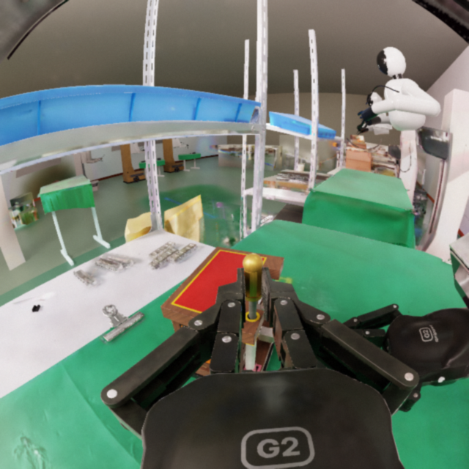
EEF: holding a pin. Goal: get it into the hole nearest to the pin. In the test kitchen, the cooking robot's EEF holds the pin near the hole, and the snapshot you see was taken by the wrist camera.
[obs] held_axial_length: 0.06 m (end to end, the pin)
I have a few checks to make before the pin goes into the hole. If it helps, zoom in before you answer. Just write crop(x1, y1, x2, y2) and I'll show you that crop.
crop(200, 260, 300, 360)
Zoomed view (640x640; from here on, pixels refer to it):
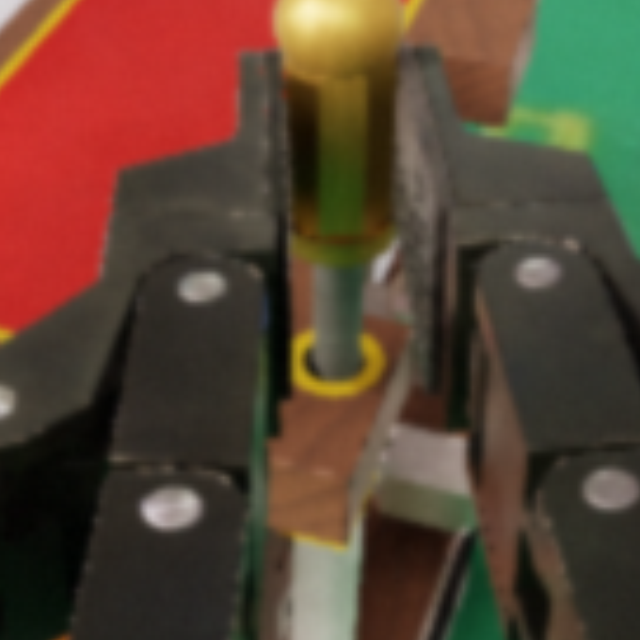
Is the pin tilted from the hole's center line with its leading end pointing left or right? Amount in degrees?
Right, 1 degree
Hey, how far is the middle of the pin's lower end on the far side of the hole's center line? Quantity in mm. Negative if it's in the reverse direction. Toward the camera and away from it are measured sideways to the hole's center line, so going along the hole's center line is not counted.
-4.2
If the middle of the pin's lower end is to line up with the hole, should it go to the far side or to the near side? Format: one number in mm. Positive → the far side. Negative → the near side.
4.2
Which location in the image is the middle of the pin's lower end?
[336, 373]
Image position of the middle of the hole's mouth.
[334, 360]
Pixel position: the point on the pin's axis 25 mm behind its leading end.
[338, 223]
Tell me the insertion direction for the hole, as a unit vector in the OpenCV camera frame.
[0.02, 0.91, 0.42]
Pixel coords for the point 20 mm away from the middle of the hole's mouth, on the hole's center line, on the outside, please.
[338, 245]
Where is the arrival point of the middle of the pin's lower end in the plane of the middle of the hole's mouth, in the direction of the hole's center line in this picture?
[336, 383]
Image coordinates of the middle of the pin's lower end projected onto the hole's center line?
[334, 350]
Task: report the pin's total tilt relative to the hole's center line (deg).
1 degree
